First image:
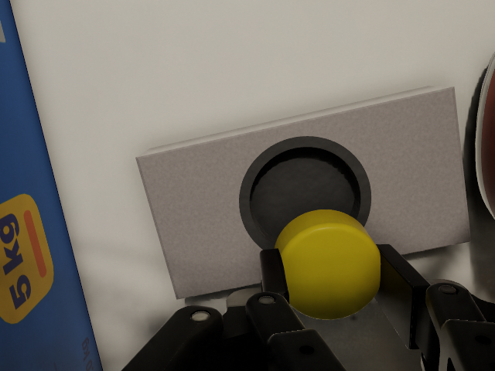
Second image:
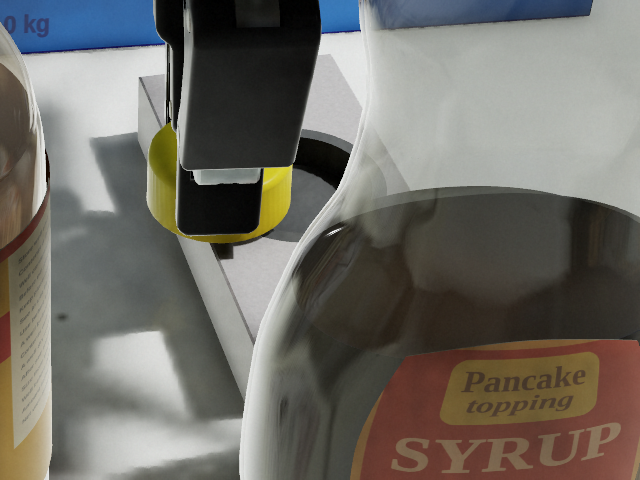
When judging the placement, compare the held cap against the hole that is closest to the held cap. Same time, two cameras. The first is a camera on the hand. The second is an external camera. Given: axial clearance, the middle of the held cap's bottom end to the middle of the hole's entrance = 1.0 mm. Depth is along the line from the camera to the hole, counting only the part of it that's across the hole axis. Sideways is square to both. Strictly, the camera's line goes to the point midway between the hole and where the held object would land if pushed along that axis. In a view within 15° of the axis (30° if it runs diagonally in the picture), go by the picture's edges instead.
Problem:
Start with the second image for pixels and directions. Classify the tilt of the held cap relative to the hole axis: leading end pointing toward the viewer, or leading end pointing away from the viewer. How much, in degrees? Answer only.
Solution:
0.1° toward

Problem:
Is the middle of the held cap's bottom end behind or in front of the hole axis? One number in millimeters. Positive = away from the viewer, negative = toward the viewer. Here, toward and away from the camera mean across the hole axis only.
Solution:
-10.4

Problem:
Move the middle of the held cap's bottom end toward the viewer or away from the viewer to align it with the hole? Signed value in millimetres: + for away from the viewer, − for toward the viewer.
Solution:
+10.4

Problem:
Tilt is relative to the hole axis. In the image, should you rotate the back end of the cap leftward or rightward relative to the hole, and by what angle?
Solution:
Rightward, 1.6°

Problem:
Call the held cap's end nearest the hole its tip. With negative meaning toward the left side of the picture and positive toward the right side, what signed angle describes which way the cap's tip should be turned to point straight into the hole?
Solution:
-1.6°

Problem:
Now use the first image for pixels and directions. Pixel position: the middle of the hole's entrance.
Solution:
(304, 201)

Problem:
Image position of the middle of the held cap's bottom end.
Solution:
(322, 255)

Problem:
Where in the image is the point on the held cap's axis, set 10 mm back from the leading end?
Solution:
(326, 267)

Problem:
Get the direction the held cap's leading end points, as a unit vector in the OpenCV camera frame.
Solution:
[0.02, -0.27, 0.96]

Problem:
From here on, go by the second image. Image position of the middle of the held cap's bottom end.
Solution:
(218, 197)

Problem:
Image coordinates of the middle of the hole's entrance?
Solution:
(295, 182)

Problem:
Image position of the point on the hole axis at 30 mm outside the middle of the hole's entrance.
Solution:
(303, 96)

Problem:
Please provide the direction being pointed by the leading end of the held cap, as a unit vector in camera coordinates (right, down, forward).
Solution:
[-0.05, 0.76, 0.64]

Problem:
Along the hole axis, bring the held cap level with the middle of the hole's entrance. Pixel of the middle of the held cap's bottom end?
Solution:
(218, 200)

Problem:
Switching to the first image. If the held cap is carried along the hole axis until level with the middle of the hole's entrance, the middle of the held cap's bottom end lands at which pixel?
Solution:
(322, 254)

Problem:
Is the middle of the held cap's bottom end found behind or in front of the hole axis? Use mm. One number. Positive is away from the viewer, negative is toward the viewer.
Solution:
+23.6

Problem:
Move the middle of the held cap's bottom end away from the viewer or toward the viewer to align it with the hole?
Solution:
toward
